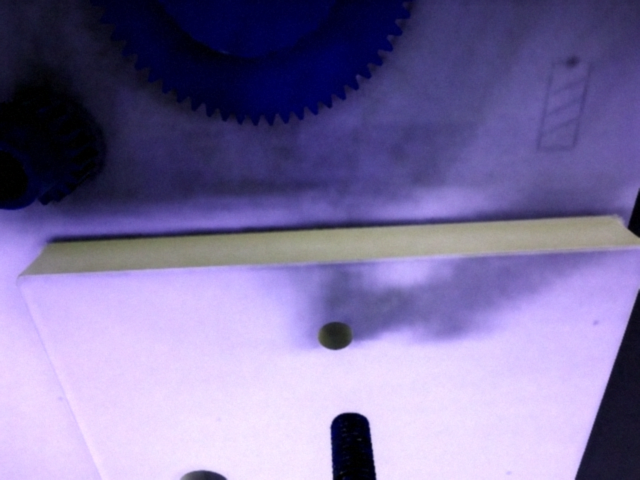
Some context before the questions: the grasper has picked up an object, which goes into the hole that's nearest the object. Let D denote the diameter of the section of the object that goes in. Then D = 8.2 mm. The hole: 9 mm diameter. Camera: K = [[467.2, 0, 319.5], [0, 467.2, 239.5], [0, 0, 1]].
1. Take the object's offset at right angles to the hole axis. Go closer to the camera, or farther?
Closer.

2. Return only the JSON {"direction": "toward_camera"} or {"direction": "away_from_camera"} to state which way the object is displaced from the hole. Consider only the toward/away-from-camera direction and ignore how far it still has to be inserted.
{"direction": "away_from_camera"}
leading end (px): (349, 423)
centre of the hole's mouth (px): (335, 336)
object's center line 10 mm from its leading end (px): (352, 466)
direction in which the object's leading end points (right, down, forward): [0.00, -0.48, 0.88]
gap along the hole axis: 24.9 mm
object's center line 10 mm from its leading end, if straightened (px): (353, 466)
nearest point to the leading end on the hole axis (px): (340, 415)
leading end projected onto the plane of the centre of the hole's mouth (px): (342, 344)
